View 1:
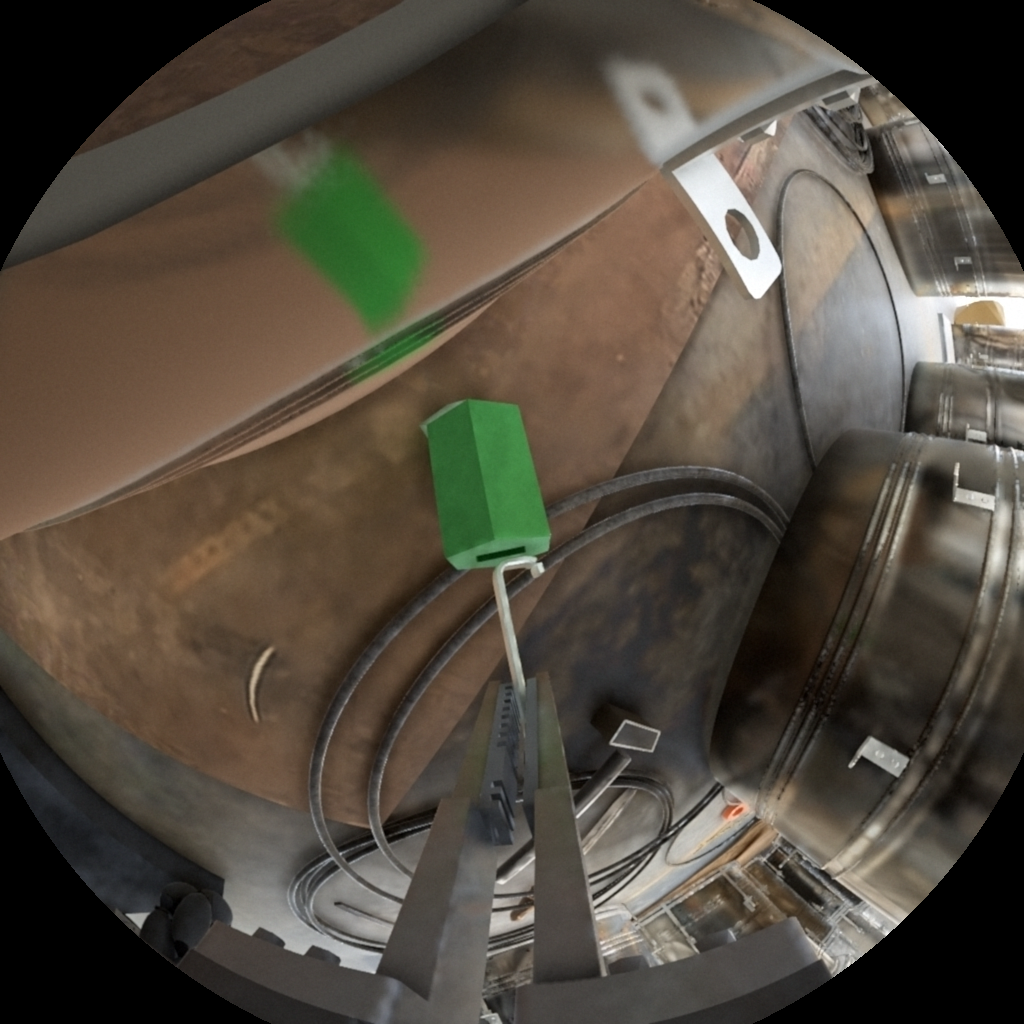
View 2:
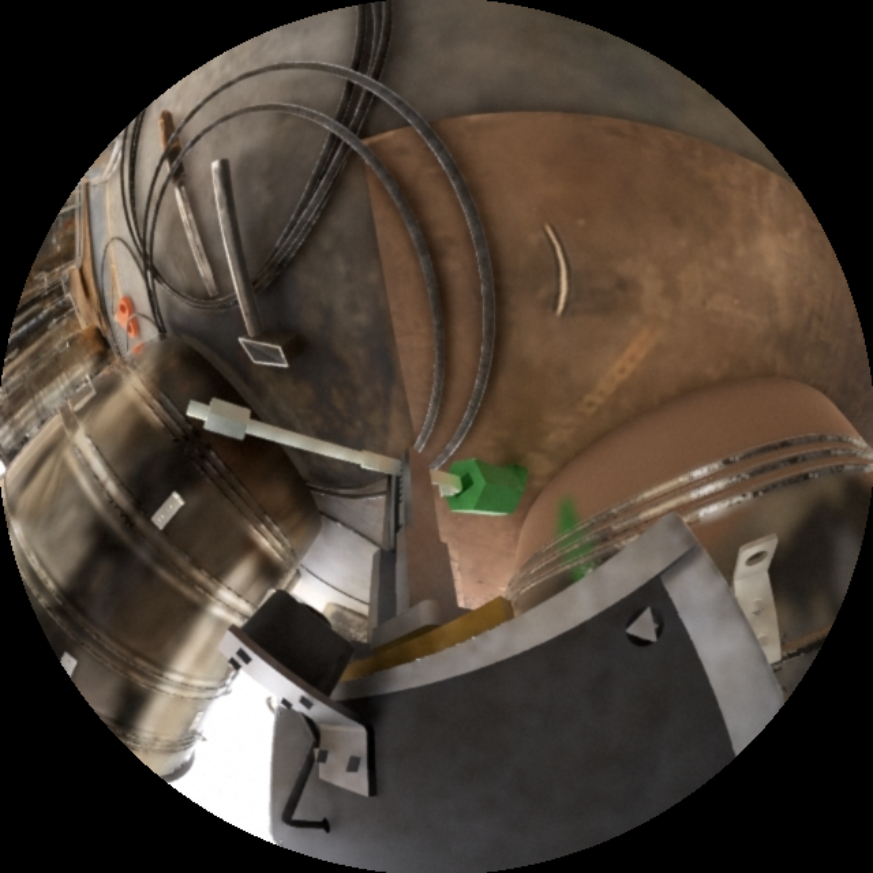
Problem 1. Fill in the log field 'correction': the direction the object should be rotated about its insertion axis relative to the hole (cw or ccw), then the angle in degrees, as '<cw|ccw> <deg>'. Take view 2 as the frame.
ccw 12

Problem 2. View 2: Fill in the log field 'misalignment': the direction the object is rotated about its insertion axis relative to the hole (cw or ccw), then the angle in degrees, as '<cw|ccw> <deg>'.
cw 12

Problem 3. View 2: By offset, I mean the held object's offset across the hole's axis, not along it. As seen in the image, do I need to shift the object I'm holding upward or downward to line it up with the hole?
upward

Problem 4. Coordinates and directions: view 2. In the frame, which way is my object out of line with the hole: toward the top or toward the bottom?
bottom

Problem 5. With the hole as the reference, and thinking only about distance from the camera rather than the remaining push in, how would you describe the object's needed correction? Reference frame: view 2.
Closer to the camera

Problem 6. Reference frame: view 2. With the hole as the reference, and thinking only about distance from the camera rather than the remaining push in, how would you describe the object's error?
Further from the camera than the target

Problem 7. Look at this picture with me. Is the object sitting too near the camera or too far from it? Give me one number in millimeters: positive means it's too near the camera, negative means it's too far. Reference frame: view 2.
-3 mm
